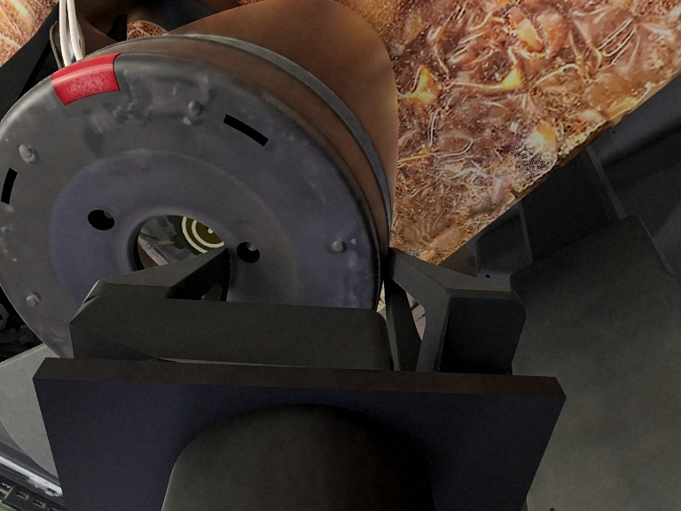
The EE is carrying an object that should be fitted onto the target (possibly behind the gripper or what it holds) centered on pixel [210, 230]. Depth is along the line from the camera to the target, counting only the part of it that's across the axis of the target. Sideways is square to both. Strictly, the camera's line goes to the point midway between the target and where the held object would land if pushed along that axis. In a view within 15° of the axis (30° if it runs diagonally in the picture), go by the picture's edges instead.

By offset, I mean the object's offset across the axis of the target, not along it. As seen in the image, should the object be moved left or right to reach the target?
Right

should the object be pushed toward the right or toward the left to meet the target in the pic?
toward the right

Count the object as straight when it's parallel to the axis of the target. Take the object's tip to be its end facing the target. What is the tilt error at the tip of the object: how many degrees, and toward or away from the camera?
6° away from the camera

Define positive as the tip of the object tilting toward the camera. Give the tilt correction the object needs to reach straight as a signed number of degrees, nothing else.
6

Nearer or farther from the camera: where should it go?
farther

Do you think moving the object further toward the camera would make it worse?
Yes

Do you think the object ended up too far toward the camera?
Yes
